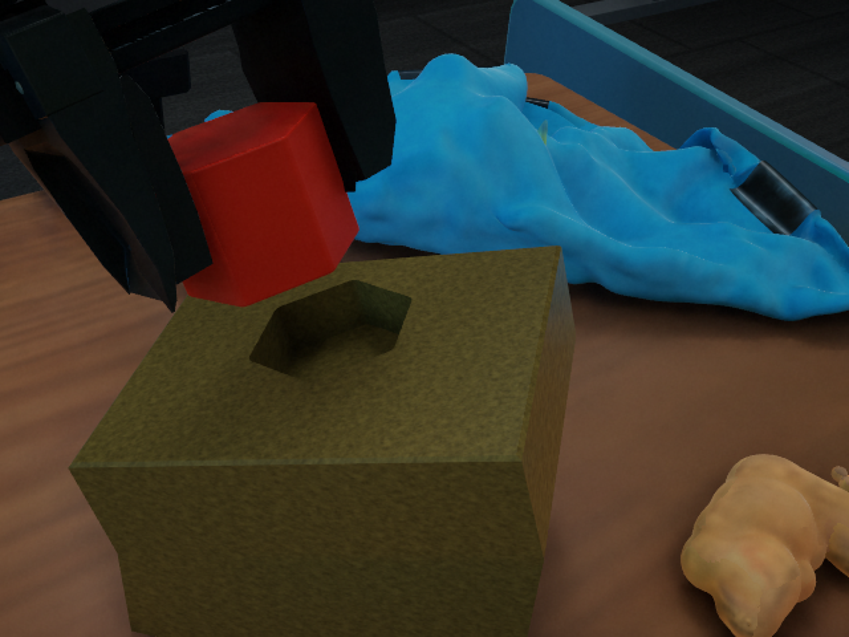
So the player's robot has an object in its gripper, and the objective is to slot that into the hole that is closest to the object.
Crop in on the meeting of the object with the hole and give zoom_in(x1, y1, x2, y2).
zoom_in(60, 140, 470, 550)
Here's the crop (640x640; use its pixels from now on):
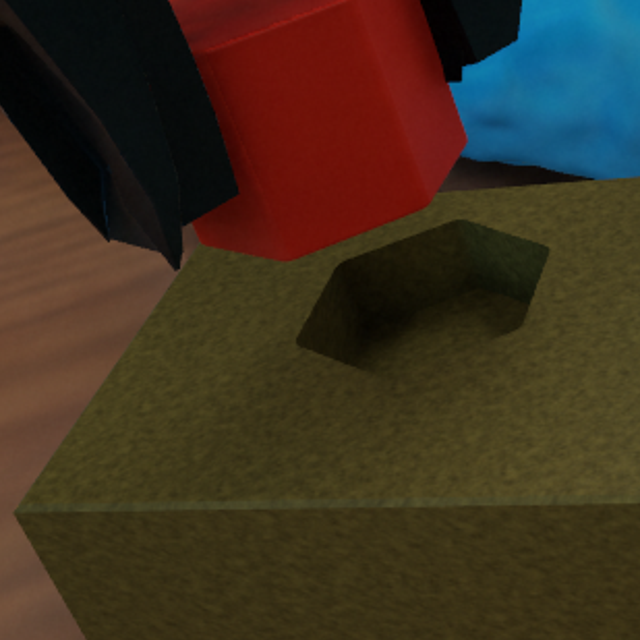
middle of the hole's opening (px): (423,294)
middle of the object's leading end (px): (336,192)
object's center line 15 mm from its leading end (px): (293,82)
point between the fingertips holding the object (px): (334,154)
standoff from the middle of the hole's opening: 2.1 cm
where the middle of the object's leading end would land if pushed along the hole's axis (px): (384,324)
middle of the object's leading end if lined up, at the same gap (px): (379,163)

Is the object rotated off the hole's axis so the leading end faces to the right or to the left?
right

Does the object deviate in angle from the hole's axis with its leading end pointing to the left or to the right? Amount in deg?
2° right

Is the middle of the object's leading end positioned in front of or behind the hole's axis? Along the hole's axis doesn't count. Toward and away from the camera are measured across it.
in front

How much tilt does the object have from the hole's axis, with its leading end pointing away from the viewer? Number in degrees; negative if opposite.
-6

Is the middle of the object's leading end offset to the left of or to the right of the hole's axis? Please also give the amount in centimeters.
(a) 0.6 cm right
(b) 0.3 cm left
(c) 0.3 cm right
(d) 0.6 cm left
d
